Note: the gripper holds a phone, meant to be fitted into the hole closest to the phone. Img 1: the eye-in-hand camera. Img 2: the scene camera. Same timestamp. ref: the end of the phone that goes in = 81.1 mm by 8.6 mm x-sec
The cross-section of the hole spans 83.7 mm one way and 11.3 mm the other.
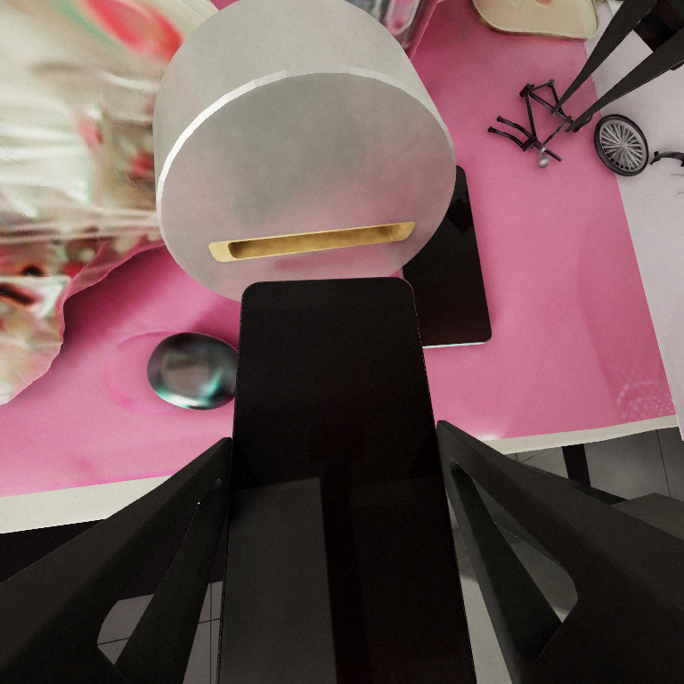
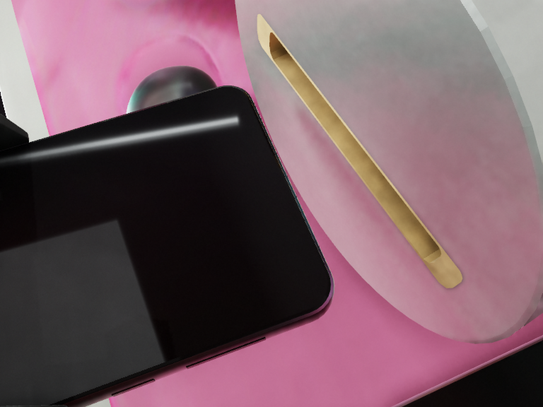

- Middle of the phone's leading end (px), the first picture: [328, 281]
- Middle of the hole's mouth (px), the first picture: [319, 241]
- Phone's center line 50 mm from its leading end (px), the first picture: [333, 383]
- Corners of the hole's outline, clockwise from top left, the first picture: [226, 242], [402, 224], [395, 239], [232, 259]
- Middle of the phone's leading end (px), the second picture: [288, 181]
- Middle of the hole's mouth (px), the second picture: [344, 140]
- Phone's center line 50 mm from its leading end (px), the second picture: [120, 236]
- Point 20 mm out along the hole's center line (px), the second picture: [284, 170]
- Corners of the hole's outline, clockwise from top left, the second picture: [269, 28], [443, 253], [429, 266], [269, 54]
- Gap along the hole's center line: 18.6 mm
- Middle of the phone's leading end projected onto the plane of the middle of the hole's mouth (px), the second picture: [341, 153]
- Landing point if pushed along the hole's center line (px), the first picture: [319, 250]
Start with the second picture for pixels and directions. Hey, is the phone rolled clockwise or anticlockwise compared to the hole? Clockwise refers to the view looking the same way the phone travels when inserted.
Anticlockwise
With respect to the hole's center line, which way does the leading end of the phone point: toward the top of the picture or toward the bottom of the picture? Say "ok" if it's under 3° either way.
Down
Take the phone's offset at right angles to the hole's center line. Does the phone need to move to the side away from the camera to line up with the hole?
No
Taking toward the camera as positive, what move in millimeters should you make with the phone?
6.3 mm
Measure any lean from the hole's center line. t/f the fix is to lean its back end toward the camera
true
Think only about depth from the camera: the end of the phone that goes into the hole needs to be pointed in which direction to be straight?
Away from the camera
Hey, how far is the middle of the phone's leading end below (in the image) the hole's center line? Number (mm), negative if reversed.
+3.2
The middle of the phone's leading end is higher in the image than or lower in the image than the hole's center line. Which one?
Lower
